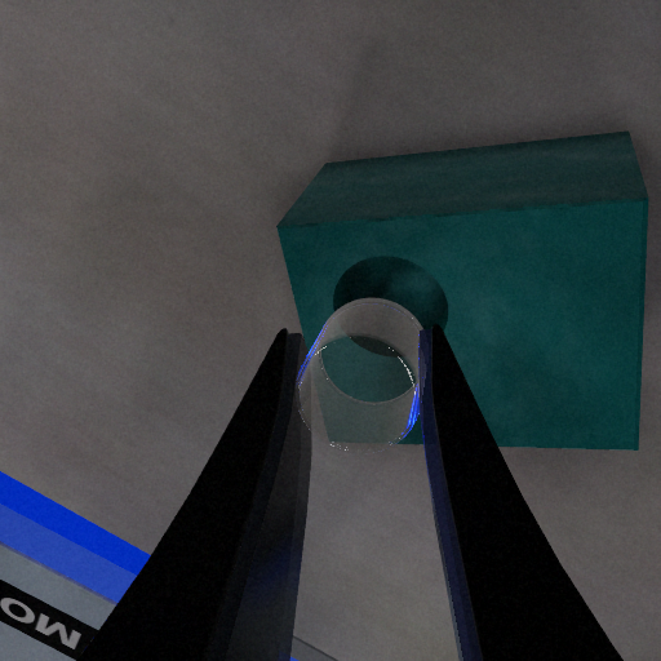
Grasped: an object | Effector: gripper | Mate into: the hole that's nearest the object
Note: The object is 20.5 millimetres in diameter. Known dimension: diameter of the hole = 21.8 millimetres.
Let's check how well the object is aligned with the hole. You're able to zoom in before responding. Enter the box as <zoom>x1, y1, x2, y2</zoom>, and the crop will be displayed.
<zoom>170, 130, 550, 510</zoom>
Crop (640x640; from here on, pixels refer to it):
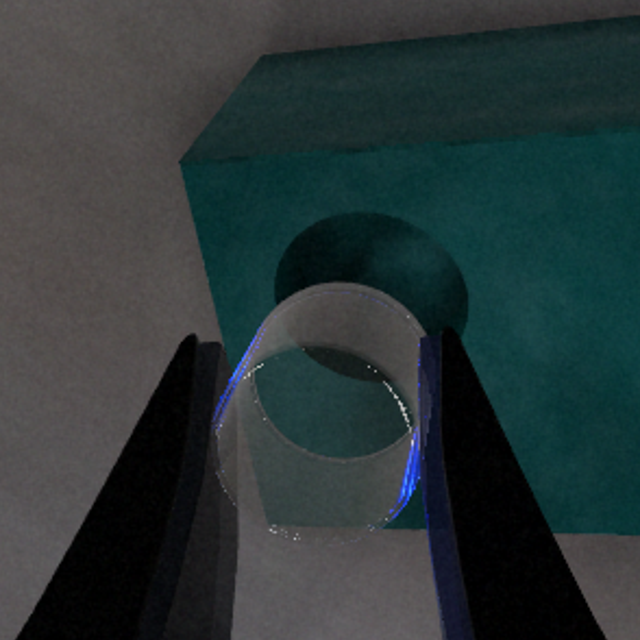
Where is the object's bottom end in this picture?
[341, 374]
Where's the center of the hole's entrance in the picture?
[369, 300]
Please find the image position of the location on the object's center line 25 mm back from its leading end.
[315, 448]
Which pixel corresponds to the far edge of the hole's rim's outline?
[341, 375]
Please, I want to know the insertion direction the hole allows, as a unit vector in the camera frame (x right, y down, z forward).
[0.26, -0.53, 0.81]
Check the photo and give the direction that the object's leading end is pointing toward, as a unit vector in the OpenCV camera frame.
[0.15, -0.23, 0.96]
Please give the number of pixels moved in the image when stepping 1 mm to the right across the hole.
9.0
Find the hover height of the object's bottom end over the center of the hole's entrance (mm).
6.4 mm
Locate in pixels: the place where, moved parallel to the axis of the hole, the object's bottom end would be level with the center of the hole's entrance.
[353, 343]
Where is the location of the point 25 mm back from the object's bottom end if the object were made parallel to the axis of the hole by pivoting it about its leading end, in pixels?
[285, 524]
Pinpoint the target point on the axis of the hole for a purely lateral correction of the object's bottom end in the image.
[358, 331]
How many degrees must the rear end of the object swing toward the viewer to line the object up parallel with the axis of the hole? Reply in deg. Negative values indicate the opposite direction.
-20.0
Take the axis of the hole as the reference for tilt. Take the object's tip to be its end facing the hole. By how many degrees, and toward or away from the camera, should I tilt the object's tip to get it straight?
20.0 degrees, toward the camera.
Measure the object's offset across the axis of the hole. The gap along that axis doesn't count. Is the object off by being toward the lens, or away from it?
Away from the lens, 6.1 mm.
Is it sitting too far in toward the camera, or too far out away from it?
Too far out away from it
